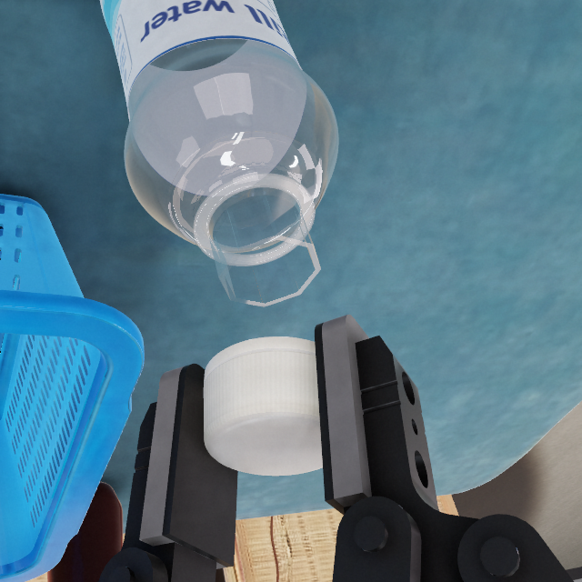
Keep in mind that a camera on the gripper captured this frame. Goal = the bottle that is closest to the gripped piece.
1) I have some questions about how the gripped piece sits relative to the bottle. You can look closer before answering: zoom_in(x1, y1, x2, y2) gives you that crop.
zoom_in(110, 140, 410, 440)
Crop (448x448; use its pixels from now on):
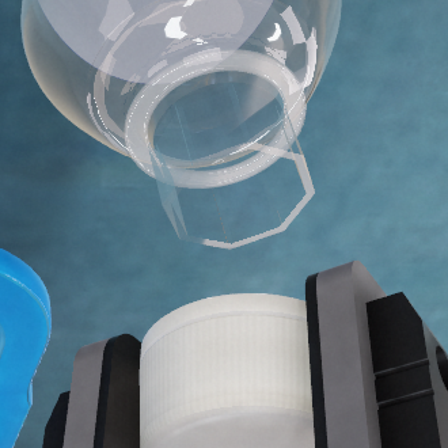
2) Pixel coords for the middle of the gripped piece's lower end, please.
[249, 351]
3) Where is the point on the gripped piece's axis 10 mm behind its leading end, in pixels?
[249, 414]
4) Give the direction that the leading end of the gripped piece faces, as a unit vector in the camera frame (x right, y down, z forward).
[-0.02, -0.79, 0.62]
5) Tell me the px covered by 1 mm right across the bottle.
6.2
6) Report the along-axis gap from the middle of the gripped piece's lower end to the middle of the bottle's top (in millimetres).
28.4
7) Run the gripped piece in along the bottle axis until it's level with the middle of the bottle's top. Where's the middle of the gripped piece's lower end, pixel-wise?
[208, 205]
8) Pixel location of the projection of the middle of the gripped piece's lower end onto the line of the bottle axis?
[285, 343]
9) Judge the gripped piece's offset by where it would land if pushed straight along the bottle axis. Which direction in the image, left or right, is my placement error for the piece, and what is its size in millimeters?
Left, 5.3 mm
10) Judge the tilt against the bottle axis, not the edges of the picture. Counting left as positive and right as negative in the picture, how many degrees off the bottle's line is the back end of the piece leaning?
13°
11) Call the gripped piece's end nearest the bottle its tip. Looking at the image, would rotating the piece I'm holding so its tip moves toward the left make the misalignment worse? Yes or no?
No
